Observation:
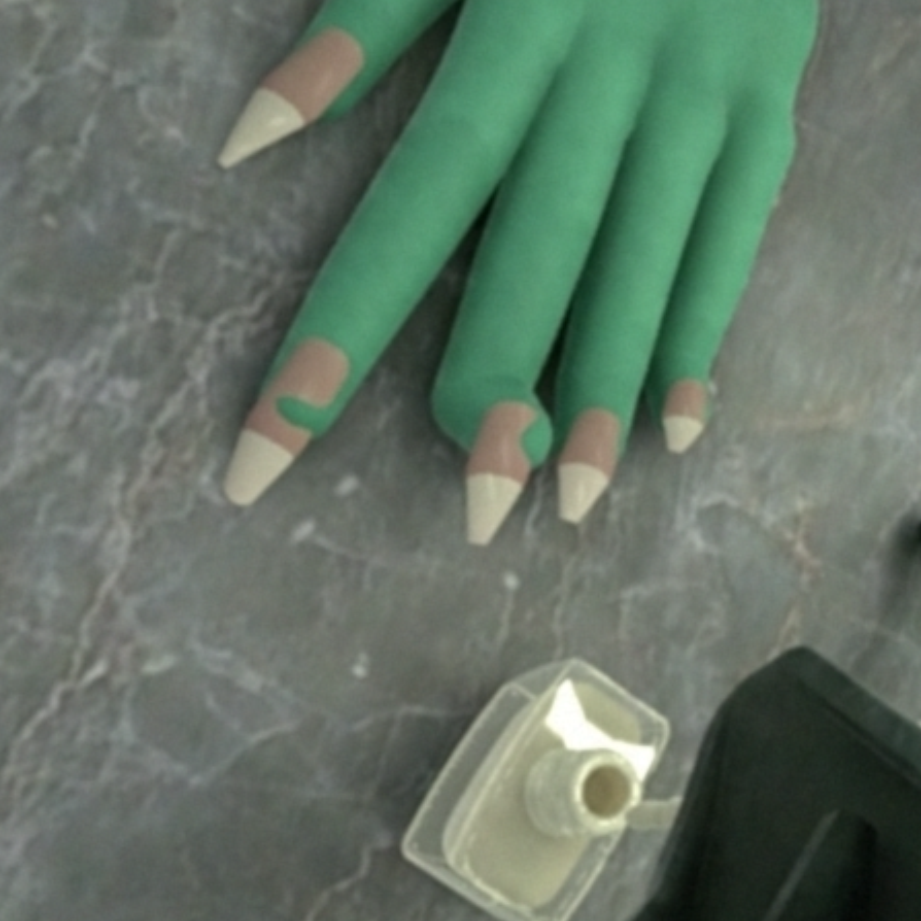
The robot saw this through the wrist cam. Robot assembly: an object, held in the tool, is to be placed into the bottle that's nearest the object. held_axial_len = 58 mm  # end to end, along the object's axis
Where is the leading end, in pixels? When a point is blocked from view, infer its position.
(631, 815)
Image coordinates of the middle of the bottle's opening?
(606, 791)
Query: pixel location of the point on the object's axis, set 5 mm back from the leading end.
(650, 814)
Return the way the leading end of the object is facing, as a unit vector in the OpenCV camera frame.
[-0.51, 0.29, 0.81]
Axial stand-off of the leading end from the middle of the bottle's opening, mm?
7.2 mm
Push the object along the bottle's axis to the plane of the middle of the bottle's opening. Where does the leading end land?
(607, 815)
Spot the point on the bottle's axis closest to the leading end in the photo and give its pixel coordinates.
(629, 790)
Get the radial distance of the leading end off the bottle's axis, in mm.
3.1
